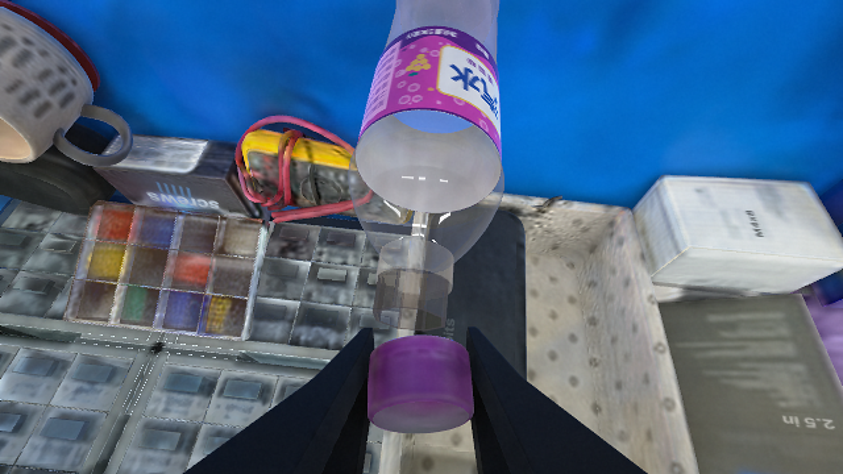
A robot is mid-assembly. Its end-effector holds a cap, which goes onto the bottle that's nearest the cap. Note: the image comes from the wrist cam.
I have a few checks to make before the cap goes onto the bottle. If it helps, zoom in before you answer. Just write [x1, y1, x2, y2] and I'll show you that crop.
[310, 240, 510, 440]
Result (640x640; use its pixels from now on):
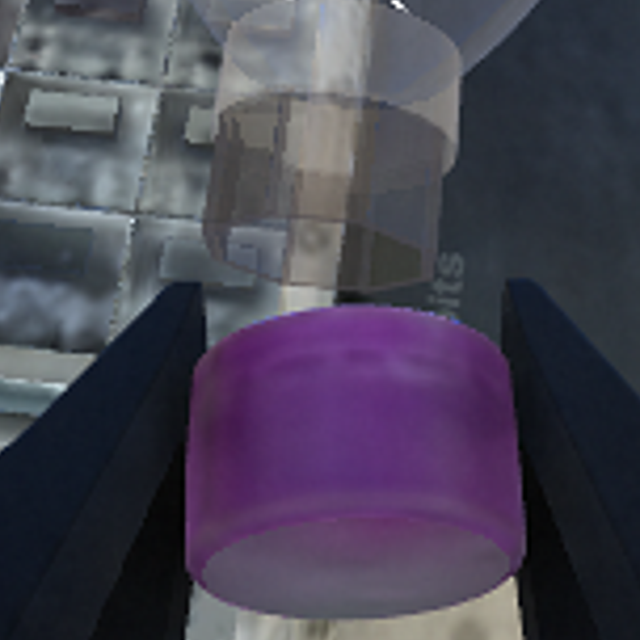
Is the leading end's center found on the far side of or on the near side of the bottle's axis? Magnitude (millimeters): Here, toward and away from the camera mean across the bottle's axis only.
0 mm
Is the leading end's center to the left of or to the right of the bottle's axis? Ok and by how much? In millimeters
Right, 4 mm
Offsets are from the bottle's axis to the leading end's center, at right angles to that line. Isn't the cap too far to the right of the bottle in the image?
Yes
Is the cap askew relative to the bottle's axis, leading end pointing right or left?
Left
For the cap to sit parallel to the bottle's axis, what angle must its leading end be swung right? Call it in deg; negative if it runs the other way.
7
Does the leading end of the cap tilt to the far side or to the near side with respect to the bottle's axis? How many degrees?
Far side, 13°
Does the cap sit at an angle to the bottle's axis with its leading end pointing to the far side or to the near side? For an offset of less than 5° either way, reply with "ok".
Far side
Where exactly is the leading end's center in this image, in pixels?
[351, 382]
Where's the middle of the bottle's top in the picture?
[320, 255]
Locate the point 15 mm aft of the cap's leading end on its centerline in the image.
[356, 549]
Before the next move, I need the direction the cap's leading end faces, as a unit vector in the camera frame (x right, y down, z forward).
[-0.03, -0.72, 0.69]
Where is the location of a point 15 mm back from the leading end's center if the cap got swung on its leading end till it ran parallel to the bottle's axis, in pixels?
[334, 556]
